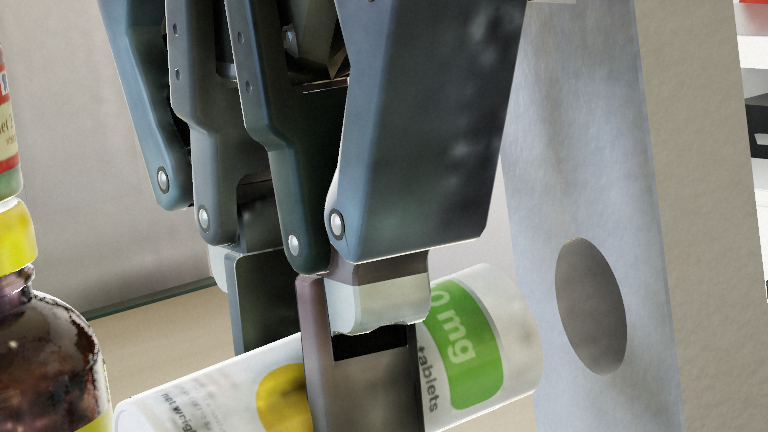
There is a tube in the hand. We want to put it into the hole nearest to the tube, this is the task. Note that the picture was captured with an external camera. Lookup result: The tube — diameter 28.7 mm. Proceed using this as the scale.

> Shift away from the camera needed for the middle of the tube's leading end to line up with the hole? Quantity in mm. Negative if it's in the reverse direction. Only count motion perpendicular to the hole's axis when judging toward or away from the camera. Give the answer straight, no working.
-0.6
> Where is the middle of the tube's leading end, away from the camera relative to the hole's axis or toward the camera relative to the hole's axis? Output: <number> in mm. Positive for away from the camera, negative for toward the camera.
0.6
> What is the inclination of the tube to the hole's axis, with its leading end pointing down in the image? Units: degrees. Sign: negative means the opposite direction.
-7
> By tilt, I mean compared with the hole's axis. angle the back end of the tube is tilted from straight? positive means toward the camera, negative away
+3°
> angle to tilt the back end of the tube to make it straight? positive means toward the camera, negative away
-3°
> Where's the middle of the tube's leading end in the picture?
(503, 329)
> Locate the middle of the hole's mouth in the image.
(590, 306)
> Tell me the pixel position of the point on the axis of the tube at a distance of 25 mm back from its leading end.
(400, 370)
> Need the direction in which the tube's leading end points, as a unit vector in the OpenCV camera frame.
[0.85, -0.31, 0.44]
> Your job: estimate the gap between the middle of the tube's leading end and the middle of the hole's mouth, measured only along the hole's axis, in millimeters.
20.3
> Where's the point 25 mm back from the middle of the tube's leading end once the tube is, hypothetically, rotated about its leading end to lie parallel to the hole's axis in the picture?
(393, 356)
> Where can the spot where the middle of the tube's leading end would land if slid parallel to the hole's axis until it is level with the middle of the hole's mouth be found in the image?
(589, 308)
